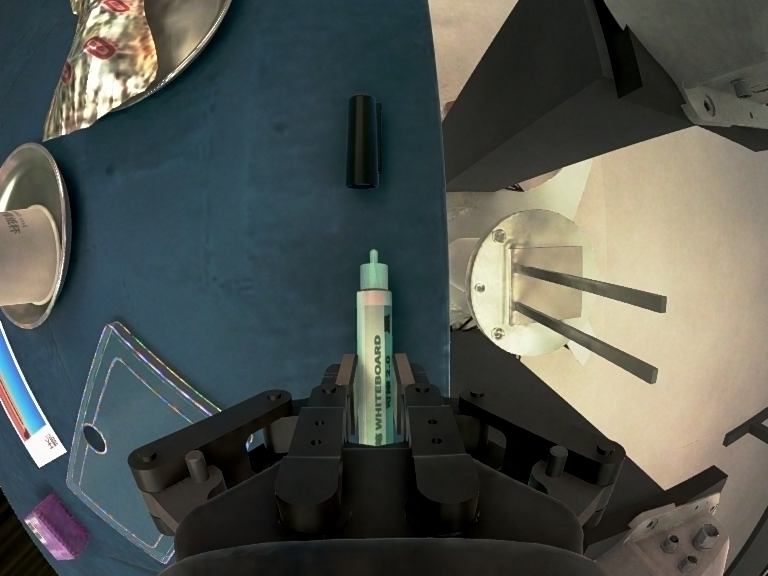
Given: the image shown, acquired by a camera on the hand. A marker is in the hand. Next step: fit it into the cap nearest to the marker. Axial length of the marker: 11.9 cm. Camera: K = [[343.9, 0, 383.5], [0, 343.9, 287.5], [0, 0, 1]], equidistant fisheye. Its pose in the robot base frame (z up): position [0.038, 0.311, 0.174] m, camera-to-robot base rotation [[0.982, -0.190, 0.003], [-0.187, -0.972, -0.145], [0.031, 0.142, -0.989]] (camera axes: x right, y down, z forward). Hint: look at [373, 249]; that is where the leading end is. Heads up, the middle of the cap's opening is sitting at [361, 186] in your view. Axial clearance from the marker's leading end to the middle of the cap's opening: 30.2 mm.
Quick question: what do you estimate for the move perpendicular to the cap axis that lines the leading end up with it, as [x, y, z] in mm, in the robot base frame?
[-5.3, 1.0, -4.4]
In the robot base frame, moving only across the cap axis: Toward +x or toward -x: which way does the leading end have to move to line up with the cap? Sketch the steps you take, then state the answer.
Move to the right ≈ -5.3 mm, along [0.98, -0.18, -0.02]
Move away from the viewer ≈ 4.5 mm, along [-0.01, 0.01, -1.00]
x: -5.3 × 0.98 + 4.5 × -0.01 = -5.2 mm
Answer: -x
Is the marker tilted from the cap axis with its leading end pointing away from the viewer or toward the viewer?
away
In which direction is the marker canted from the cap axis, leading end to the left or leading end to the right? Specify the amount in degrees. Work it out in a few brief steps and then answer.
Leading end at [373, 249]
50 mm back along its center line: [375, 357]
If it were straight, that would be at [375, 351]
The difference has a component of 0.8 px to the left
At about 2.11 px/mm, that's 0.8 / 2.11 = 0.4 mm
Its rear end leans asin(0.4 / 50) = 0° that way
Answer: 0°
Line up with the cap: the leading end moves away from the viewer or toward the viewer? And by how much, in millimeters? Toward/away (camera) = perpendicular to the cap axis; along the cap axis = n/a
Unclear from this view: somewhere between 3.0 mm away and 17.0 mm away. A closer look or another angle would help.
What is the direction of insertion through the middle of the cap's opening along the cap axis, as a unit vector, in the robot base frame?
[0.18, 0.98, 0.00]
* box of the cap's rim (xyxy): [347, 184, 376, 188]
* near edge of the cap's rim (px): [361, 184]
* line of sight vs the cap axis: 81°
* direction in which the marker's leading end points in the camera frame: [-0.01, -0.99, 0.12]
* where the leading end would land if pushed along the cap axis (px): [373, 185]
